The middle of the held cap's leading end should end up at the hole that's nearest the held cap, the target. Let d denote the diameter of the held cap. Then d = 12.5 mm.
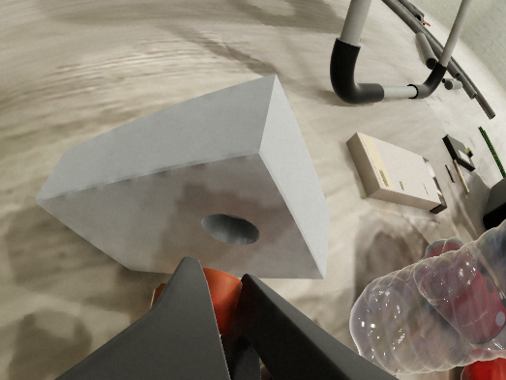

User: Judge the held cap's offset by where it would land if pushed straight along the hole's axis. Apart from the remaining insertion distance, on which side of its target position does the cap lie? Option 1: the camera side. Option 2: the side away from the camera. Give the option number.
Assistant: 2
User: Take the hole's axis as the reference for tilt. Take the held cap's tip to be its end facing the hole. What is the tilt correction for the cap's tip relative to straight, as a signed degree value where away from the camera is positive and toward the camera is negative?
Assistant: +5.2°
